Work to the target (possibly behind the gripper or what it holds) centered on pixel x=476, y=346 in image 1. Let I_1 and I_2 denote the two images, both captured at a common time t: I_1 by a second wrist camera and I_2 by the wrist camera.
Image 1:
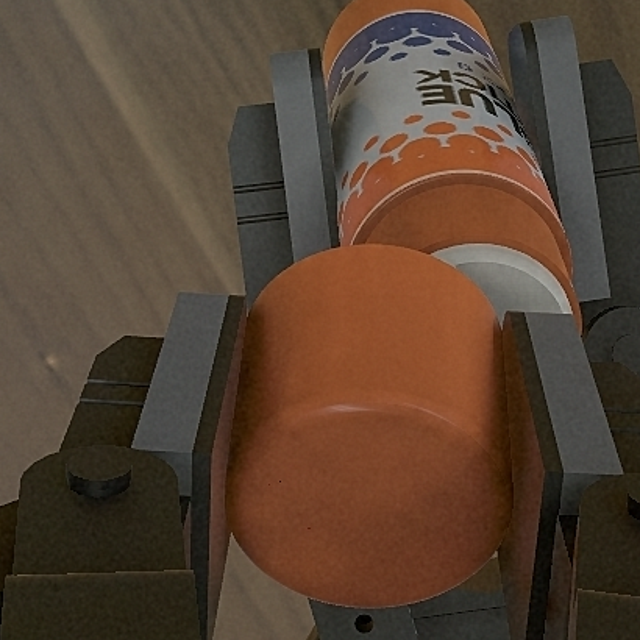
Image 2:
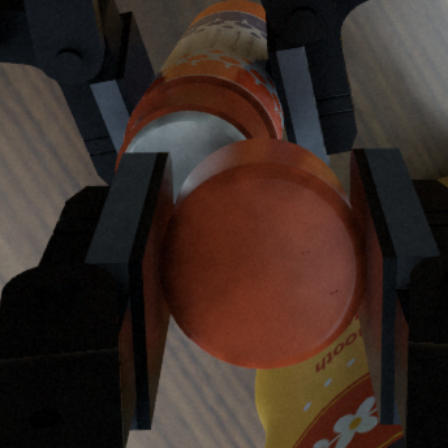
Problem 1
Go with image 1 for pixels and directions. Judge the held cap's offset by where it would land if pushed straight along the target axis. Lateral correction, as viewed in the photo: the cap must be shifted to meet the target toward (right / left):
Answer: Right
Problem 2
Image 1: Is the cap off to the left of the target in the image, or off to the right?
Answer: It's off to the left.
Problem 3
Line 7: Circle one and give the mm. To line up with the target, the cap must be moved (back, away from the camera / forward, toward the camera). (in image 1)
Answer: Back, away from the camera, 6.9 mm
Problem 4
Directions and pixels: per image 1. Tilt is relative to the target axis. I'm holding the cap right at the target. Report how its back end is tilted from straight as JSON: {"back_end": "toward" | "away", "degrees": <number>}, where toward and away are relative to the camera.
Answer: {"back_end": "away", "degrees": 8}
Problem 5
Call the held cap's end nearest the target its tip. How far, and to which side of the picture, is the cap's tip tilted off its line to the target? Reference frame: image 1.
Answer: 7° to the right
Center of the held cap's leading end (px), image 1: [372, 351]
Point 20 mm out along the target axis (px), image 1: [501, 442]
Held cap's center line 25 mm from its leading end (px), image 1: [368, 516]
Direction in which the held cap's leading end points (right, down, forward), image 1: [0.00, -0.60, 0.80]
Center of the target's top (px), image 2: [187, 183]
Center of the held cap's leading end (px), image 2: [262, 227]
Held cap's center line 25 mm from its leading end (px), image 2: [263, 270]
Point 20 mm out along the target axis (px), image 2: [168, 231]
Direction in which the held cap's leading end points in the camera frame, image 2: [-0.02, -0.04, 1.00]
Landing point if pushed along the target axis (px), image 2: [265, 207]
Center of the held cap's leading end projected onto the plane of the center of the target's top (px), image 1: [367, 313]
